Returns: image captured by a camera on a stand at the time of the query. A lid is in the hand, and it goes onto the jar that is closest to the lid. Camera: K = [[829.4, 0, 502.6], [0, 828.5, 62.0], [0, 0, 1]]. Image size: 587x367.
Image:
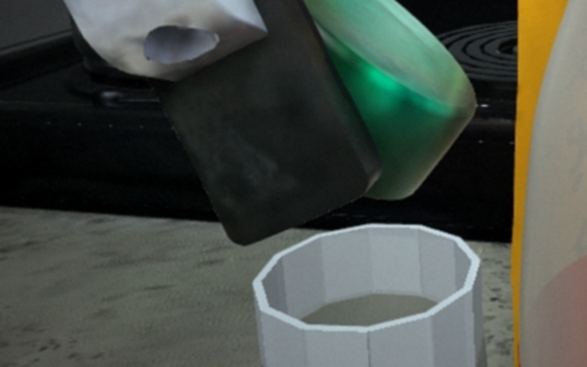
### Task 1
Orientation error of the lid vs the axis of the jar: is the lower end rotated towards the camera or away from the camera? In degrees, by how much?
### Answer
away, 11°

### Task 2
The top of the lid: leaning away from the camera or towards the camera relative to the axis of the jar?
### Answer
towards

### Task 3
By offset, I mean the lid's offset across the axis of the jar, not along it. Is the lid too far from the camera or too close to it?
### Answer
Too far from the camera, by 4.7 mm.

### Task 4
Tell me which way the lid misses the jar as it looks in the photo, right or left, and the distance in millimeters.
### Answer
Left, 6.8 millimeters

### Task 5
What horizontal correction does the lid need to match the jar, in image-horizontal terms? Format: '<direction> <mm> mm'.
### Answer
right 6.8 mm

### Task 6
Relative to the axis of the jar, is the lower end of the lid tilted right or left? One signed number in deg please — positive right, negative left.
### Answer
-39

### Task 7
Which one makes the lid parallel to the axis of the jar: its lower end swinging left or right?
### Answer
right

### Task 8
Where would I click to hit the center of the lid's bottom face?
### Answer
(312, 107)

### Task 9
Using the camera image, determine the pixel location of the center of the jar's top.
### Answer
(368, 270)

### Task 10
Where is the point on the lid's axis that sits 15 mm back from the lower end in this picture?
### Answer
(367, 35)

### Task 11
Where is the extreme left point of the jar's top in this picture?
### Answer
(252, 285)

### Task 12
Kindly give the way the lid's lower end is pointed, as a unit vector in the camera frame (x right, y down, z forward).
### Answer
[-0.62, 0.76, 0.19]

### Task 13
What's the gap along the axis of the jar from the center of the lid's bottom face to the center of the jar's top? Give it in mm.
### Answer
27.2 mm

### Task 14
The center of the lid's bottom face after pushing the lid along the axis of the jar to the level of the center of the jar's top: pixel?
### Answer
(326, 263)

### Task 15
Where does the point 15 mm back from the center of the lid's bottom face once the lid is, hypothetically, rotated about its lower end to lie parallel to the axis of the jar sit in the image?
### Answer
(304, 15)
